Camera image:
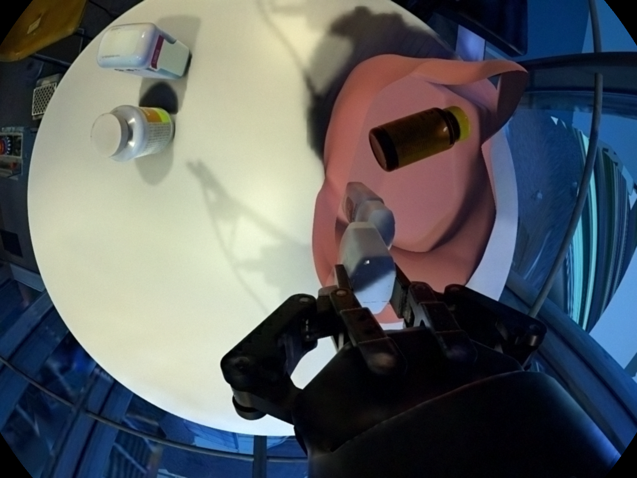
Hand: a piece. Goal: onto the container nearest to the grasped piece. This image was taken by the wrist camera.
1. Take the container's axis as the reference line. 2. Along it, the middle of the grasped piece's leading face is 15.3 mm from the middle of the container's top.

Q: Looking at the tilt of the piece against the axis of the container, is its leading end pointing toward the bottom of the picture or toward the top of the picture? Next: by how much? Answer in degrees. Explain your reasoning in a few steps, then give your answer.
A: Leading end at (359, 249)
30 mm back along its center line: (367, 274)
If it were straight, that would be at (369, 270)
The difference has a component of 3.8 px toward the bottom of the picture
At about 1.35 px/mm, that's 3.8 / 1.35 = 2.8 mm
Its tail end leans asin(2.8 / 30) = 5° that way, so its leading end points toward the top of the picture
Answer: 5 degrees up

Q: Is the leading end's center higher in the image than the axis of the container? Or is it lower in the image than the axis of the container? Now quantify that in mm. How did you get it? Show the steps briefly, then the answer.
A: Leading end at (359, 249), container at (379, 233)
Gap along the axis ≈ 15.3 mm
Pushed straight on, it lands at (354, 241)
Its miss has a component of 6.4 px toward the bottom of the picture
Scale that way ≈ 1.16 px/mm
Offset = 6.4 / 1.16 = 5.5 mm
Answer: 5.5 mm lower
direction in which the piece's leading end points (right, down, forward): [-0.04, -0.49, 0.87]
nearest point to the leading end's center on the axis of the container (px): (386, 241)
